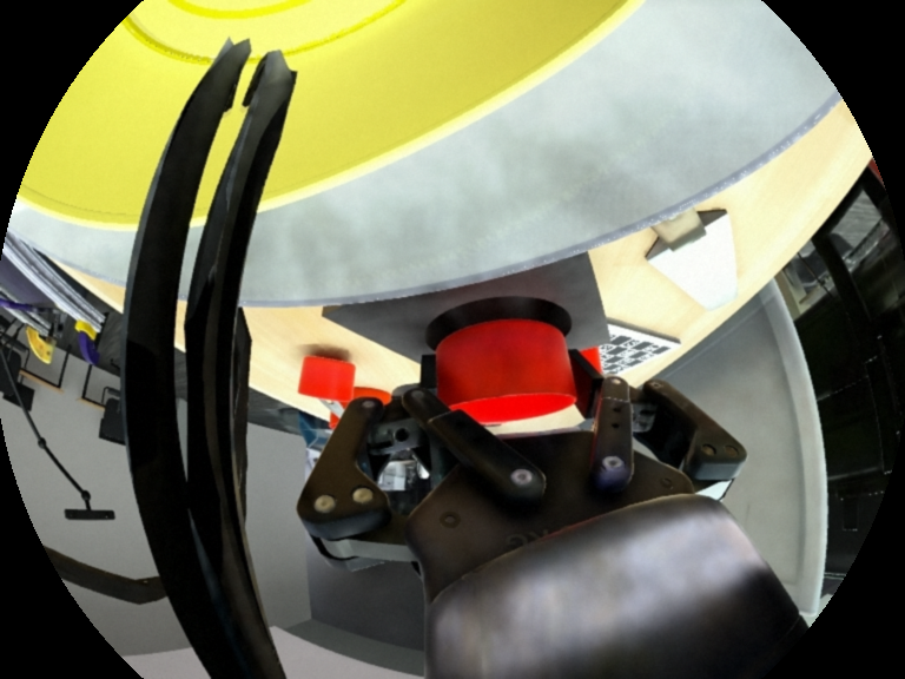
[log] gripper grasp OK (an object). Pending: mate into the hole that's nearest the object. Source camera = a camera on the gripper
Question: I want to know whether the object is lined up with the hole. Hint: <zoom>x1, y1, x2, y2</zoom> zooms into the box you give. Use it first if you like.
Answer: <zoom>350, 220, 650, 520</zoom>
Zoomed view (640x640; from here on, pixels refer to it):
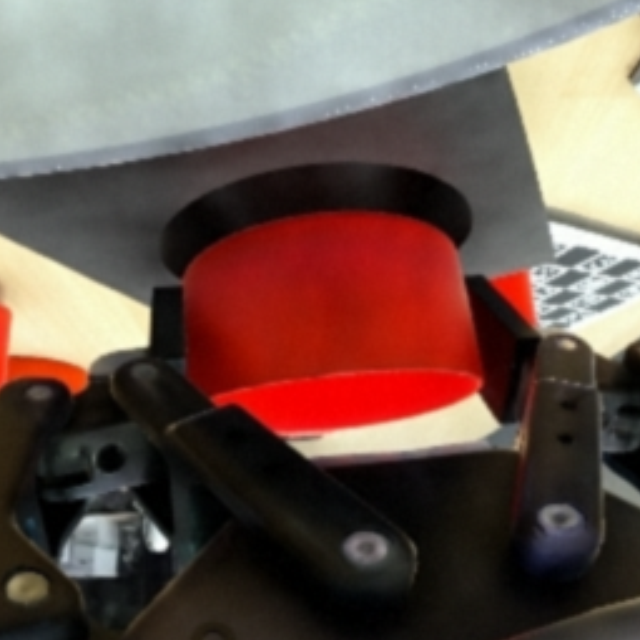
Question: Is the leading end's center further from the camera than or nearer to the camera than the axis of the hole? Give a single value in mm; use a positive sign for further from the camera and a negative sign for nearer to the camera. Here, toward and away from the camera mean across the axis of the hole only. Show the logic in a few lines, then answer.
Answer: Leading end at (319, 270), hole at (317, 247)
Gap along the axis ≈ 2.2 mm
Pushed straight in, it lands at (318, 262)
Its miss has a component of 15.8 px further from the camera
Scale that way ≈ 1.63 px/mm
Offset = 15.8 / 1.63 = 9.7 mm
Answer: 9.7
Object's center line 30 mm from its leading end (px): (331, 385)
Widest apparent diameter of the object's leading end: 270 px
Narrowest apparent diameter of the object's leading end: 104 px
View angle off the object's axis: 68°
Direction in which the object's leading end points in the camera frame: [-0.05, -0.91, 0.41]
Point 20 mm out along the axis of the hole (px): (325, 325)
